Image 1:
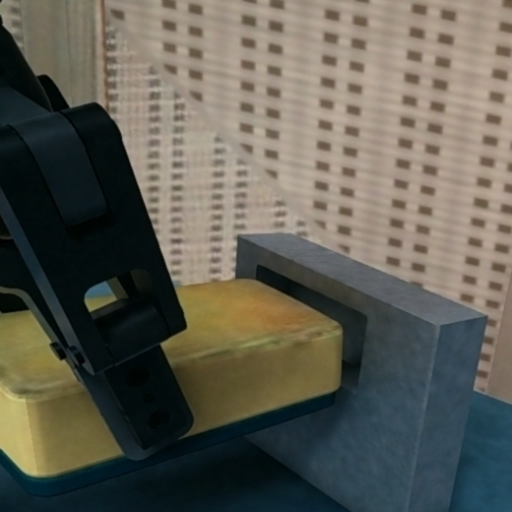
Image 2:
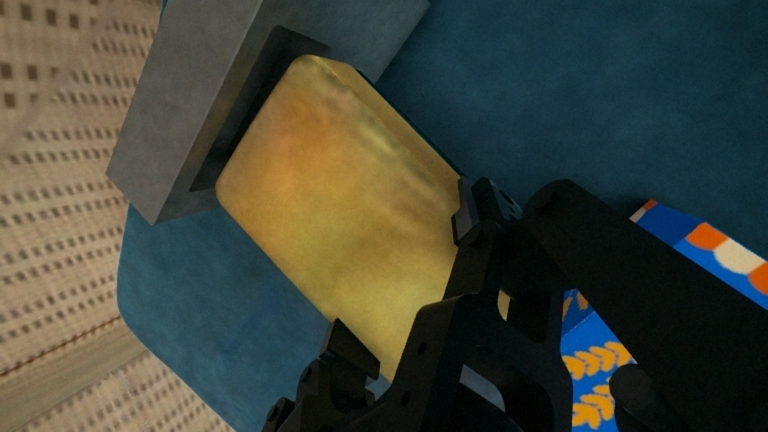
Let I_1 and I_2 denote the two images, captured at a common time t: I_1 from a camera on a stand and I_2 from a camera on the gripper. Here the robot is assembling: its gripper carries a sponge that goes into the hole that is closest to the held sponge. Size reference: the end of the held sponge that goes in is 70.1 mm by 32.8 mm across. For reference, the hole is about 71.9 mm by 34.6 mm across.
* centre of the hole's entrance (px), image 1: [304, 326]
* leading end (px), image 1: [298, 336]
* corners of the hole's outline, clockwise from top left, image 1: [256, 262], [367, 315], [357, 395], [251, 335]
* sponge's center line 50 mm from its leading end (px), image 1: [179, 361]
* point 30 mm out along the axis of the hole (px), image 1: [241, 336]
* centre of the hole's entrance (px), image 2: [260, 120]
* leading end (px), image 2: [275, 124]
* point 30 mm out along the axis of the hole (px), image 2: [313, 174]
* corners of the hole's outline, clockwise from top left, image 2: [275, 23], [334, 47], [251, 181], [187, 193]
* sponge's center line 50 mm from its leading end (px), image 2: [364, 217]
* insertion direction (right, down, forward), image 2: [-0.70, -0.70, 0.12]
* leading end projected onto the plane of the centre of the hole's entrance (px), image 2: [268, 116]
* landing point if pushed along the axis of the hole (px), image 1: [306, 334]
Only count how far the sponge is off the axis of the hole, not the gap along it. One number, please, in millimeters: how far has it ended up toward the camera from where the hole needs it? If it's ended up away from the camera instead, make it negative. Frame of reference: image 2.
-1.9 mm
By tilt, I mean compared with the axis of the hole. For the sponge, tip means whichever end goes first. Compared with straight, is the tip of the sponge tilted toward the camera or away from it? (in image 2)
The tip is tilted 5° toward the camera.
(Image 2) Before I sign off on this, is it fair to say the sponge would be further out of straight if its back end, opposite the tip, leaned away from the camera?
Yes
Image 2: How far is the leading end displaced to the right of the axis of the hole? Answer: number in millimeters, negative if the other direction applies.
3.0
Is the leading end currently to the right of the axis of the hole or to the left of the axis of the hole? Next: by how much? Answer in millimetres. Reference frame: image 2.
right, 3.0 mm
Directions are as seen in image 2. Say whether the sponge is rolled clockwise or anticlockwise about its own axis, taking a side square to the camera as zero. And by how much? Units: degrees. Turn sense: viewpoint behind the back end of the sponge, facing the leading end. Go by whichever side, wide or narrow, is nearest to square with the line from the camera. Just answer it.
anticlockwise, 29°
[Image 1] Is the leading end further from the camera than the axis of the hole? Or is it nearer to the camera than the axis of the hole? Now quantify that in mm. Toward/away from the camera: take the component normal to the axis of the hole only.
nearer, 0.2 mm
